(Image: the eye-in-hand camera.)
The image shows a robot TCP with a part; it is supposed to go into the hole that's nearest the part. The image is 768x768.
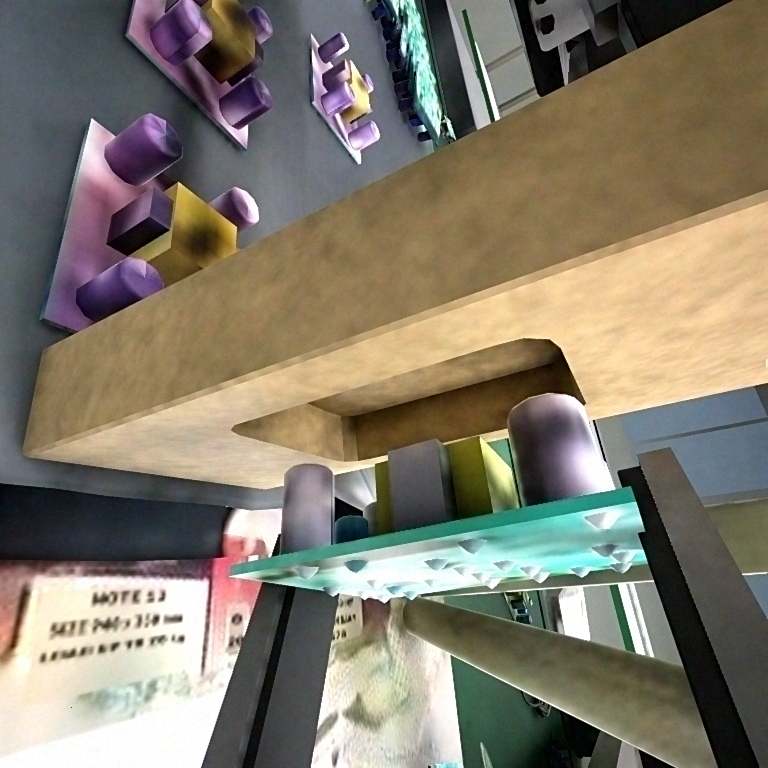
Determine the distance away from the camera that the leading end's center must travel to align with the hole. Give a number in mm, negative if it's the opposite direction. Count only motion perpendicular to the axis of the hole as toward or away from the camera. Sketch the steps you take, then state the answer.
Leading end at (448, 466), hole at (415, 419)
Gap along the axis ≈ 7.6 mm
Pushed straight in, it lands at (441, 423)
Its miss has a component of 8.1 px away from the camera
Scale that way ≈ 1.66 px/mm
Offset = 8.1 / 1.66 = 4.9 mm
So: -4.9

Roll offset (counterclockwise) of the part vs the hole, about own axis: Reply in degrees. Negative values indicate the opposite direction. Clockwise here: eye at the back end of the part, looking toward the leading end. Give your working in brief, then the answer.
Across its leading end, its midline runs from (332, 494) to (594, 430)
Matched to the hole, that would run from (332, 494) to (594, 430)
So it's rolled about 0°
So: 0

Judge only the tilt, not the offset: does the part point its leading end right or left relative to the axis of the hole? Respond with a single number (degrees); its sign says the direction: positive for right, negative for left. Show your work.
Leading end at (448, 466)
10 mm back along its center line: (456, 525)
If it were straight, that would be at (457, 527)
The difference has a component of 1.1 px left
At about 6.24 px/mm, that's 1.1 / 6.24 = 0.2 mm
Its back end leans asin(0.2 / 10) = 1° that way, so its leading end points right
So: 1

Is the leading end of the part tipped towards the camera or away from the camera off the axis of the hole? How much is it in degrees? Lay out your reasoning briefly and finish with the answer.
If it were straight, the part would be seen about 79° from end-on
It's seen about 69° from end-on
Its back end leans 79 - 69 = 10° towards the camera, so its leading end points away from the camera
So: away, 10°
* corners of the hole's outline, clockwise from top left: (215, 429), (555, 327), (588, 410), (347, 463)
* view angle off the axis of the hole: 73°
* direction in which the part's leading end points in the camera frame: [-0.06, -0.85, 0.53]
